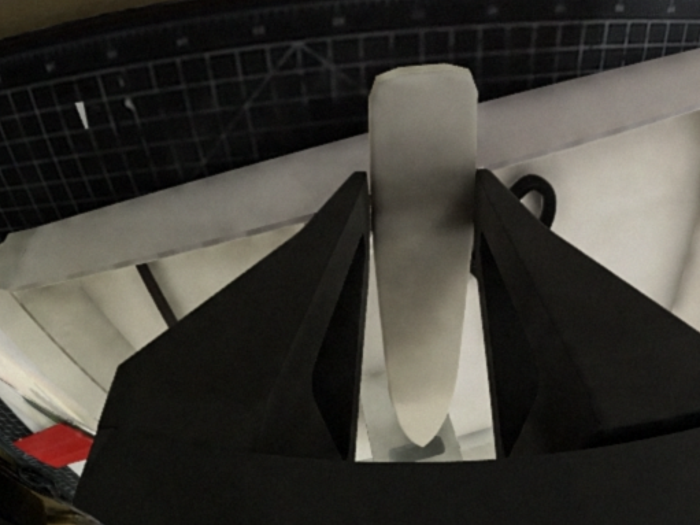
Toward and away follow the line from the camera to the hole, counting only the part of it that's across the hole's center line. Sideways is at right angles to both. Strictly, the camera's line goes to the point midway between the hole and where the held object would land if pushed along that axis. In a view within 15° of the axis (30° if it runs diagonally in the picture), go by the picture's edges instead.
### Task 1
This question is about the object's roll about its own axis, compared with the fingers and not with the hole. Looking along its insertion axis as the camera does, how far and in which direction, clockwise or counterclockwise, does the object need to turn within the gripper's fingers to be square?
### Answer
It needs to turn 10.4° clockwise in the fingers.

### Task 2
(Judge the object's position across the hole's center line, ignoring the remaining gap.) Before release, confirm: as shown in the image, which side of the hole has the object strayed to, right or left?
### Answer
Right

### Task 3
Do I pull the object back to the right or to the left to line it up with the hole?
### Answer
left

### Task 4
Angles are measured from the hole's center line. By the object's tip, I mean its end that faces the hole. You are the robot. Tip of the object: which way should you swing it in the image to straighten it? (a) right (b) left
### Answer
a

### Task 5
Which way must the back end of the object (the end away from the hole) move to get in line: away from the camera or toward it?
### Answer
Away from the camera

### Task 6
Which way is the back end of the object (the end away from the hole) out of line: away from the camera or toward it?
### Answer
Toward it

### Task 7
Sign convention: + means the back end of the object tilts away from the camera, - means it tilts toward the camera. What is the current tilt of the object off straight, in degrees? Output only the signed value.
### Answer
-4.9
